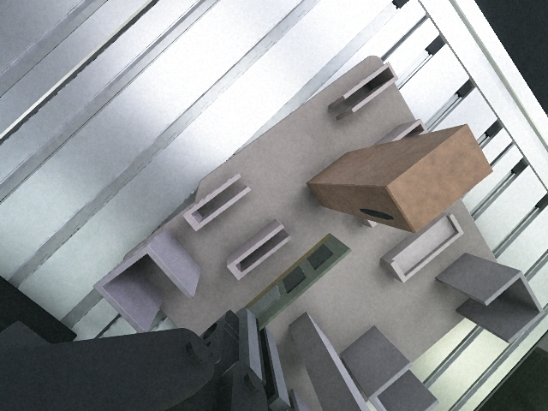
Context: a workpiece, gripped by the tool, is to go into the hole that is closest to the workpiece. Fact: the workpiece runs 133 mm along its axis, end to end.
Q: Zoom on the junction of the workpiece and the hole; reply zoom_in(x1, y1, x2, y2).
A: zoom_in(230, 150, 430, 350)
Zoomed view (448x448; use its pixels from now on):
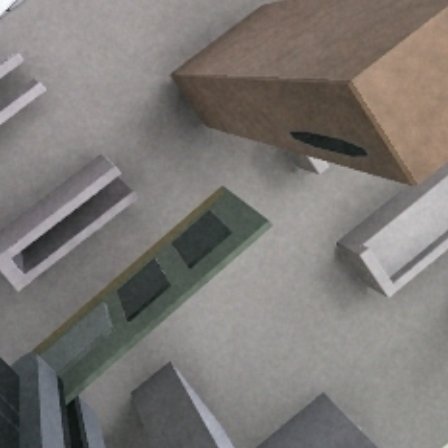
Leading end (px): (245, 203)
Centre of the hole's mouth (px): (324, 142)
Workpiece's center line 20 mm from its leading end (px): (165, 272)
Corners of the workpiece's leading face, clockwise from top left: (222, 184), (268, 219), (273, 225), (226, 189)
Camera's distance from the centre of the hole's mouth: 12.0 cm
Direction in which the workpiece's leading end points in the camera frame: [0.75, -0.66, -0.01]
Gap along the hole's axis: 18 mm
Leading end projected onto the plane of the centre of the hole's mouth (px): (318, 146)
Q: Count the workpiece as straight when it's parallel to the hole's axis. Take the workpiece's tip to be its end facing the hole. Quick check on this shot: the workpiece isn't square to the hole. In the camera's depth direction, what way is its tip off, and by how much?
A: Toward the camera, 6°
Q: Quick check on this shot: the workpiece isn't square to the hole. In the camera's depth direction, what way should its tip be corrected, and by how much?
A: Away from the camera, 6°
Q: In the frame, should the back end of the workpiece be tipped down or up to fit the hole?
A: up
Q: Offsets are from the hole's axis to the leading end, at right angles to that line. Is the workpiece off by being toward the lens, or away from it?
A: Away from the lens, 4 mm.
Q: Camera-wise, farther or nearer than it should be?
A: Farther
